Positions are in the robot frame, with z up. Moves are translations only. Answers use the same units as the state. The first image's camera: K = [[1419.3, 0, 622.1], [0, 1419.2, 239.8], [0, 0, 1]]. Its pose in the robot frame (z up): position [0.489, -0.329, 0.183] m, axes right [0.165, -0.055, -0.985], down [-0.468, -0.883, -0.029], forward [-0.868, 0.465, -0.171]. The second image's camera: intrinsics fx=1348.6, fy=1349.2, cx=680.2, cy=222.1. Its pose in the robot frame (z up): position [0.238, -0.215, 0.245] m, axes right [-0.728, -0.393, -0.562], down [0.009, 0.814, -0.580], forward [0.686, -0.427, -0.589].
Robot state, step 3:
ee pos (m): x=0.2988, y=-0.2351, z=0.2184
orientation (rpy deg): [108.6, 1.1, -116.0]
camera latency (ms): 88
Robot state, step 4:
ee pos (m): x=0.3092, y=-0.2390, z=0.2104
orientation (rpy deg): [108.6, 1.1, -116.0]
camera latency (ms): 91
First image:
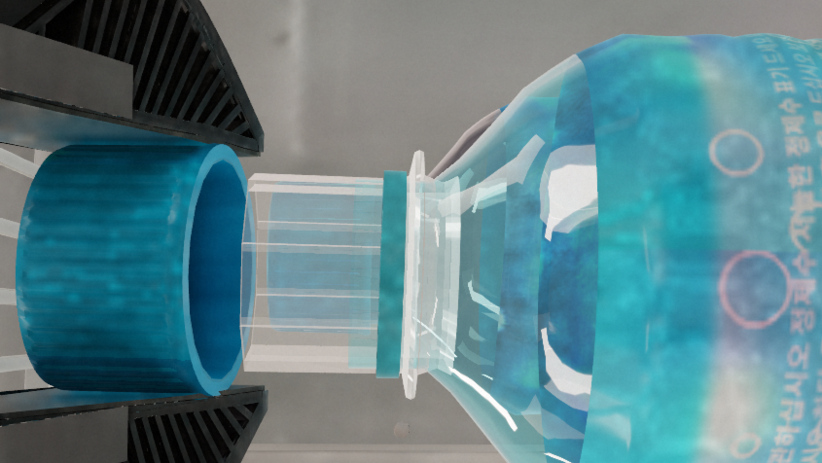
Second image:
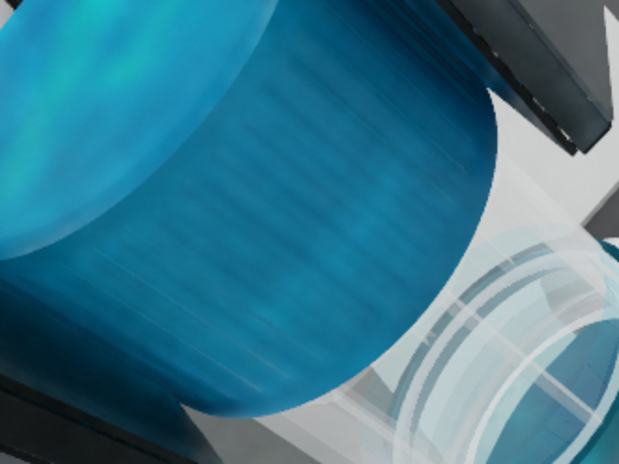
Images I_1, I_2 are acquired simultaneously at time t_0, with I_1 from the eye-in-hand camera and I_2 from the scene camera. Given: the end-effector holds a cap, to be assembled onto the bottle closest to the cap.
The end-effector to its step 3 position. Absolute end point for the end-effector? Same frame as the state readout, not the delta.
x=0.2988, y=-0.2351, z=0.2184

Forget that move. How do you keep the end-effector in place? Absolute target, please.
x=0.3092, y=-0.2390, z=0.2104
